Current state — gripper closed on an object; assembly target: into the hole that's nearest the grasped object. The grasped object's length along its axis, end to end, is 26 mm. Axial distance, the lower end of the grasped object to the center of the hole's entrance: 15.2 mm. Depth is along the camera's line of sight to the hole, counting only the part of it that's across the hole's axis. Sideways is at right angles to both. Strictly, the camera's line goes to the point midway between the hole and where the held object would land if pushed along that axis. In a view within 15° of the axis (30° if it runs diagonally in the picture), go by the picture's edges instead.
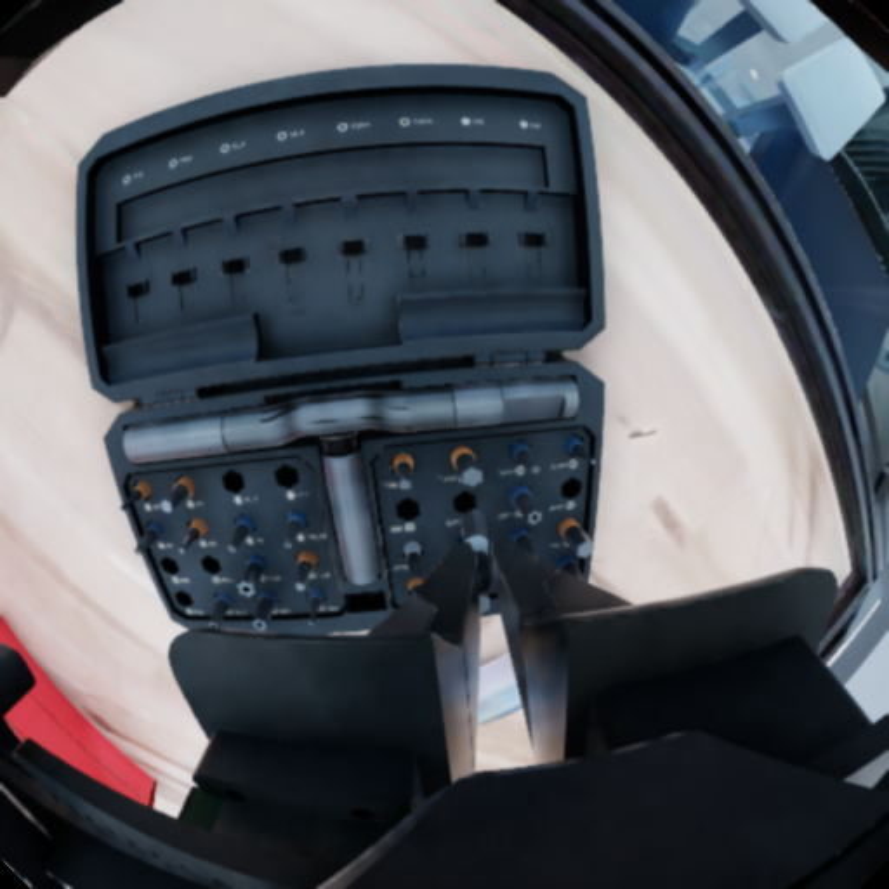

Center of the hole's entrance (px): (465, 503)
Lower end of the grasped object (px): (472, 517)
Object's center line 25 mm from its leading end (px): (483, 590)
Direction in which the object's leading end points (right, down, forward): [-0.06, -0.56, 0.82]
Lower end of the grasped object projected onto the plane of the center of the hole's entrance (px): (463, 494)
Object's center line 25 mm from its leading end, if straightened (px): (493, 569)
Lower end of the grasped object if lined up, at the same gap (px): (474, 526)

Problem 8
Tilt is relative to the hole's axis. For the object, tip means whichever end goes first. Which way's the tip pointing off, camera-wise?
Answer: Toward the camera.

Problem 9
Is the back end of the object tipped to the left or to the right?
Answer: left

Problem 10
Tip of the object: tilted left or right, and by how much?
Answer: Right by 9°

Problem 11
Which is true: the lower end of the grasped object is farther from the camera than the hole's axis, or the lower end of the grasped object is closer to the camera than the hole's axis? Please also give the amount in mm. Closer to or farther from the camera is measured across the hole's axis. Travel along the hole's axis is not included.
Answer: Closer, 3.2 mm

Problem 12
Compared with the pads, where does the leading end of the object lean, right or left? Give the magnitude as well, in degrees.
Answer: Left, 1 degree
